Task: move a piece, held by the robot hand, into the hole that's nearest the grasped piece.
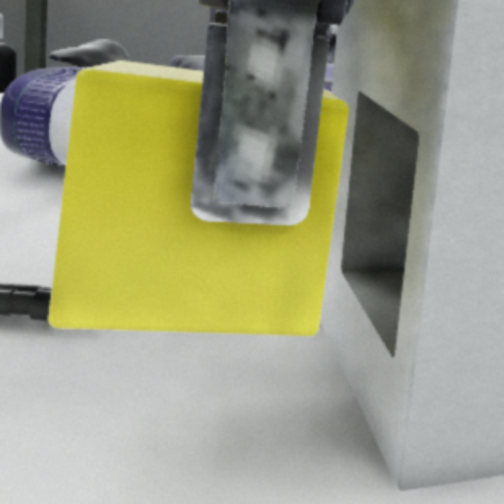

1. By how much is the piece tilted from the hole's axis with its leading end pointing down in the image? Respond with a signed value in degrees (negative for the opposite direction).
5
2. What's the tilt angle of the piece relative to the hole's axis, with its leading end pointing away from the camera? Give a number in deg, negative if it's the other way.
-5
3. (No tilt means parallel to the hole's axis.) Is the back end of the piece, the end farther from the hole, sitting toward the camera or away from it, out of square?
Away from it
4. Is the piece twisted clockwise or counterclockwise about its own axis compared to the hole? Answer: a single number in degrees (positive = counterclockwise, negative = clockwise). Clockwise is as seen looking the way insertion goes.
6
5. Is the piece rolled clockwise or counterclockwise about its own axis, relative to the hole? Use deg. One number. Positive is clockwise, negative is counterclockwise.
-6
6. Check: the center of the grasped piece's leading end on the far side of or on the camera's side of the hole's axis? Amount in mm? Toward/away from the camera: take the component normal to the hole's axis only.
1.2 mm to the camera's side
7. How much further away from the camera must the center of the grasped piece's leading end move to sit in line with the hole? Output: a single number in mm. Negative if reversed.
1.2
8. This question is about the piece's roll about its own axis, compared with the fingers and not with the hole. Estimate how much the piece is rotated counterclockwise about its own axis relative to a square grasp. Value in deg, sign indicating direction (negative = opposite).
3
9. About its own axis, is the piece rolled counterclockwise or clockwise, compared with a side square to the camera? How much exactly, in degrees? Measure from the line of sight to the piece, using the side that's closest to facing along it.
11° clockwise
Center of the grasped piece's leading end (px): (321, 197)
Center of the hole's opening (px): (374, 212)
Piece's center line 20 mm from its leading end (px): (231, 190)
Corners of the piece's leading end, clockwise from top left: (324, 87), (351, 102), (319, 339), (299, 270)
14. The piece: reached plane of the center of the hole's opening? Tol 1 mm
No
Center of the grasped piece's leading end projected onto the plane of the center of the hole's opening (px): (376, 198)
